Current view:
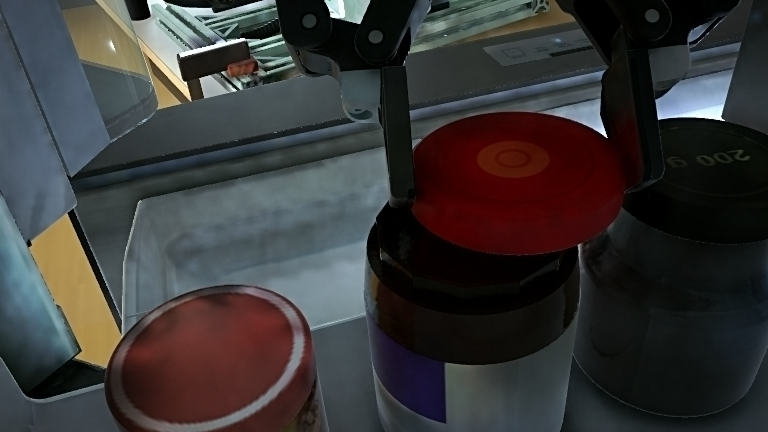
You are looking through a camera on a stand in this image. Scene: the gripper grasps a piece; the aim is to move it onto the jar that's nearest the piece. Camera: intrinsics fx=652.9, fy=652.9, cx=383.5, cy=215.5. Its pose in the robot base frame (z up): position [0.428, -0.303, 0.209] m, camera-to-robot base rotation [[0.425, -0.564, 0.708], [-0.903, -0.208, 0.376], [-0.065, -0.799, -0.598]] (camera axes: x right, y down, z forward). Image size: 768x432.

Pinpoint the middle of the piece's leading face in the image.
(511, 189)
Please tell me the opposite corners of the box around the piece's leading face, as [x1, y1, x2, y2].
[407, 138, 622, 256]
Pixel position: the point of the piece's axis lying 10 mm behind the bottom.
(512, 161)
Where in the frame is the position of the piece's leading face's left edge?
(407, 188)
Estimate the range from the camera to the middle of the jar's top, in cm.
19.8 cm
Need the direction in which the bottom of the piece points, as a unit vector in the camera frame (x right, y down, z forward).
[0.09, 0.81, 0.58]
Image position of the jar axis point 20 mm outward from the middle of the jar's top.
(471, 165)
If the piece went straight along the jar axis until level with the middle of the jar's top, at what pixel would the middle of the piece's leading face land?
(511, 203)
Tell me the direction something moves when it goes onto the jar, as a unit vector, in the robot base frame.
[0.00, 0.00, -1.00]
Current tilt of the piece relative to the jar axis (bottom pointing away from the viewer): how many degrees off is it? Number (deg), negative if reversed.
-1
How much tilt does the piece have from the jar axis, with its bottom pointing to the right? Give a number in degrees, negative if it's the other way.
+1
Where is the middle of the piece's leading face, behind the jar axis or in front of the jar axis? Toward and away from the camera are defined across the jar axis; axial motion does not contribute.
behind
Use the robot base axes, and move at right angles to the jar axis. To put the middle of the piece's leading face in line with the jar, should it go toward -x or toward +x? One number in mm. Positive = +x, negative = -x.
-13
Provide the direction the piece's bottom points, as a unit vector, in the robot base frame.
[-0.01, -0.03, -1.00]
